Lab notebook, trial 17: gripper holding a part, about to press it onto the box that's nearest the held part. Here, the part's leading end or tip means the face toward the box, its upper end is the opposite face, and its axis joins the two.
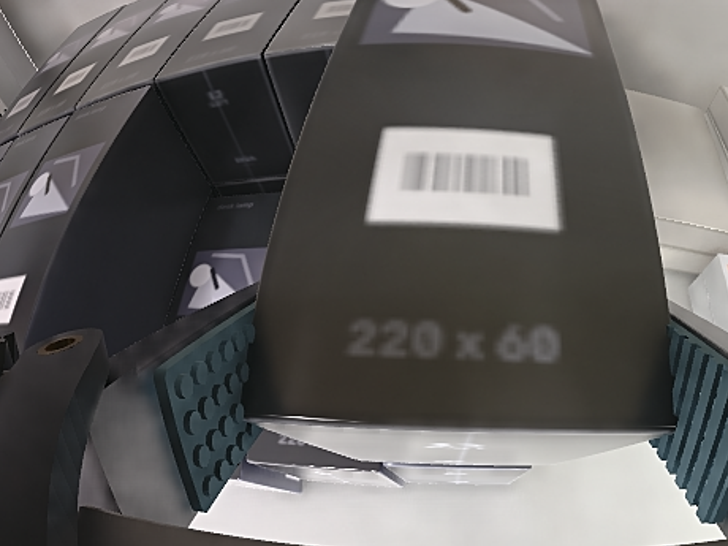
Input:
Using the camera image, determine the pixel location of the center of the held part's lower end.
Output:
[462, 242]

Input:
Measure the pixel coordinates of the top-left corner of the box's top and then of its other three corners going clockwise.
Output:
[411, 172], [523, 176], [532, 470], [381, 466]

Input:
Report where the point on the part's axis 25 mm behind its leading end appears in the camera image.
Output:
[464, 209]

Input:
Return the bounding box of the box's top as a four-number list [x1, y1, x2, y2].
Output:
[381, 172, 532, 470]

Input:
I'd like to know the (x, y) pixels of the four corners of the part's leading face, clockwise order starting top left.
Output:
[402, 100], [537, 107], [551, 466], [357, 460]

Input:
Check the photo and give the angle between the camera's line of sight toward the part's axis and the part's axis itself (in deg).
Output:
31

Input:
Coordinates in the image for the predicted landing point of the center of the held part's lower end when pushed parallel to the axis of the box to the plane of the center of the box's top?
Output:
[460, 303]

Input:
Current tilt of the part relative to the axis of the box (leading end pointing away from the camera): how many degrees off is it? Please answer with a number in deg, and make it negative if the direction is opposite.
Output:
4

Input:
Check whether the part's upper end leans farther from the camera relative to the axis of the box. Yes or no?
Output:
No

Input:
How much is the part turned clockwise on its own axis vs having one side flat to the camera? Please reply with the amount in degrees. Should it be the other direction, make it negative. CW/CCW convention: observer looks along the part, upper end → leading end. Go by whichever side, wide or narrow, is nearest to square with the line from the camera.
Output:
-1

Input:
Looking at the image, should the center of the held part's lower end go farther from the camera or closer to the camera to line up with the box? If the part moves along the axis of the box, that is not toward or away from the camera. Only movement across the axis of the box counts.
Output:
Farther

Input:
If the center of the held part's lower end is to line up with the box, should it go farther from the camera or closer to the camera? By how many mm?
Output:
4.6 mm farther
